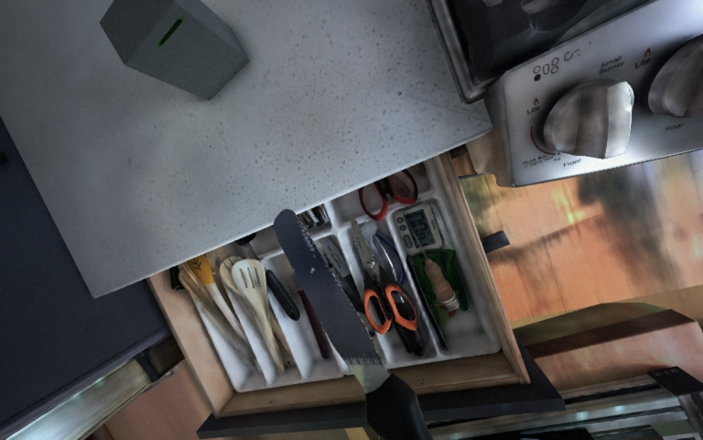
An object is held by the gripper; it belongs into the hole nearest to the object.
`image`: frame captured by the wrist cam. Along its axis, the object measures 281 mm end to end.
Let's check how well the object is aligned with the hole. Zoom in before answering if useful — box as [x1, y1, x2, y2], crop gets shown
[10, 0, 440, 430]
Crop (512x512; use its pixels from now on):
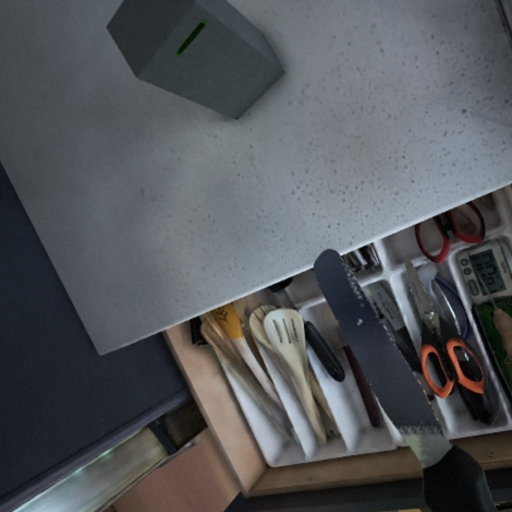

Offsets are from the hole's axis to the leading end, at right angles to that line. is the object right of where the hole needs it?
yes

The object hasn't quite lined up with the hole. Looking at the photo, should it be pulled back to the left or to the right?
It should be pulled back to the left.

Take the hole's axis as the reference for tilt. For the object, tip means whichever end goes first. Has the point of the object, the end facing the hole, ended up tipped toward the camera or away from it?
Away from it

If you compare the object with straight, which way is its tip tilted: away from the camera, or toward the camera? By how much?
Away from the camera, 26.6 degrees

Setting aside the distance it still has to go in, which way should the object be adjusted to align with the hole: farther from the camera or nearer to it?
Nearer
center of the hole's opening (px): [190, 38]
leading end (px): [319, 255]
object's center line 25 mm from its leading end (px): [334, 280]
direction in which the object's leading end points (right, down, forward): [-0.56, -0.73, 0.40]
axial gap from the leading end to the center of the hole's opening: 177.2 mm
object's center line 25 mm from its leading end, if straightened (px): [336, 283]
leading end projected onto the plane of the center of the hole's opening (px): [197, 44]
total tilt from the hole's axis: 26.6°
